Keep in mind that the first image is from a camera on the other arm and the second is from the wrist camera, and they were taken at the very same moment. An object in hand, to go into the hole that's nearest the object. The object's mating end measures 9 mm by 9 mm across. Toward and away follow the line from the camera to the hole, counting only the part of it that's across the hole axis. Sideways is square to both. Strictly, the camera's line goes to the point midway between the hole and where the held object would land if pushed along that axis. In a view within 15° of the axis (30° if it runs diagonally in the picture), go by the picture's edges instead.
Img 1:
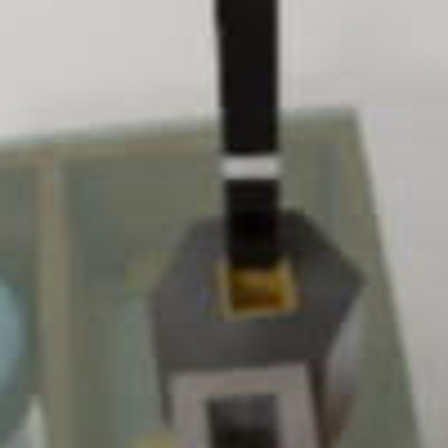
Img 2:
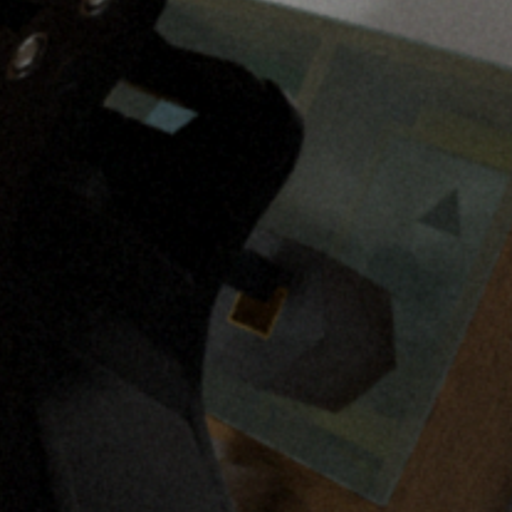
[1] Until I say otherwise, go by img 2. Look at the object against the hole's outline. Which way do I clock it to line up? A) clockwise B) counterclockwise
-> B
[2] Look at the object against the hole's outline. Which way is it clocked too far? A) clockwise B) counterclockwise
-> A
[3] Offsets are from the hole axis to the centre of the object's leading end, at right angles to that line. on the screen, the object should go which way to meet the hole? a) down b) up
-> a
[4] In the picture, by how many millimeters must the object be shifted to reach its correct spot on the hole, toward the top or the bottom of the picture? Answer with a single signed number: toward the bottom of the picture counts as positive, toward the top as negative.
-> +5.9 mm
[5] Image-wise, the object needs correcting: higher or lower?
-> Lower
